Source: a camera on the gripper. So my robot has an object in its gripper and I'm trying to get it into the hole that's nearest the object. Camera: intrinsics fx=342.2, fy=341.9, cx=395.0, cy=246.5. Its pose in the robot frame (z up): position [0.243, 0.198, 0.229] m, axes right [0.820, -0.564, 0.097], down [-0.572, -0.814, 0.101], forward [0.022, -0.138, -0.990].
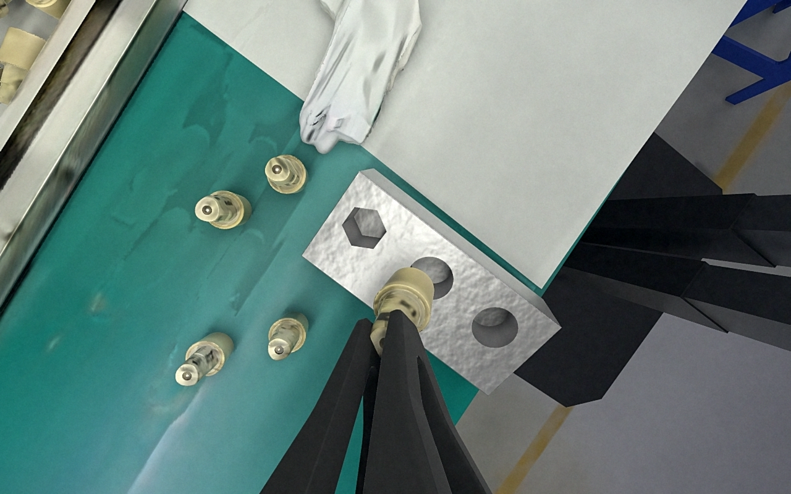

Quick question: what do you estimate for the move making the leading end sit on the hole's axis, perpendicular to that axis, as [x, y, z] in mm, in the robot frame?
[1.1, -10.1, 0.3]
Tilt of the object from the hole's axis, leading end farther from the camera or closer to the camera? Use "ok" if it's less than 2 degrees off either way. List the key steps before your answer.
Leading end at (411, 287)
10 mm back along its center line: (406, 299)
If it were straight, that would be at (408, 297)
The difference has a component of 2.4 px farther from the camera
At about 2.26 px/mm, that's 2.4 / 2.26 = 1.1 mm
Its rear end leans asin(1.1 / 10) = 6° that way, so its leading end points closer to the camera
=> Closer
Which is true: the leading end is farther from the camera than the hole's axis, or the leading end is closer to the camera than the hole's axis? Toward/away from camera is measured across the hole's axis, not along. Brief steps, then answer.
Leading end at (411, 287), hole at (430, 278)
Gap along the axis ≈ 32.9 mm
Pushed straight in, it lands at (417, 264)
Its miss has a component of 11.6 px closer to the camera
Scale that way ≈ 1.79 px/mm
Offset = 11.6 / 1.79 = 6.5 mm
=> Closer
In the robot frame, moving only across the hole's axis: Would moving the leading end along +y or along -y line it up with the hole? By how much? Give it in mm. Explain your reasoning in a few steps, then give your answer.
Move right ≈ 7.8 mm, along [0.69, -0.70, 0.21]
Move farther from the camera ≈ 6.5 mm, along [-0.67, -0.72, -0.20]
y: 7.8 × -0.7 + 6.5 × -0.72 = -10.1 mm
=> -y, 10.1 mm
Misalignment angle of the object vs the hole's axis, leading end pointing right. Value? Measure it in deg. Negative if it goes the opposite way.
5
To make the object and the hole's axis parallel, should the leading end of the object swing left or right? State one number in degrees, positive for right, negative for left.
-5
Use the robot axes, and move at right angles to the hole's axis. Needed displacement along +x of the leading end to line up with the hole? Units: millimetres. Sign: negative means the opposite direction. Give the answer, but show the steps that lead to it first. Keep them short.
Move right ≈ 7.8 mm, along [0.69, -0.70, 0.21]
Move farther from the camera ≈ 6.5 mm, along [-0.67, -0.72, -0.20]
x: 7.8 × 0.69 + 6.5 × -0.67 = 1.0 mm
=> 1.0
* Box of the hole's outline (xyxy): [407, 256, 453, 299]
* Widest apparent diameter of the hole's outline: 47 px
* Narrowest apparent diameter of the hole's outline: 43 px
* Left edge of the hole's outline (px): (407, 273)
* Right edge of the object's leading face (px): (434, 293)
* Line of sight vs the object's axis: 30 degrees
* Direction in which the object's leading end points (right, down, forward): [0.24, -0.34, 0.91]
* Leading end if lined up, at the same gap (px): (426, 305)
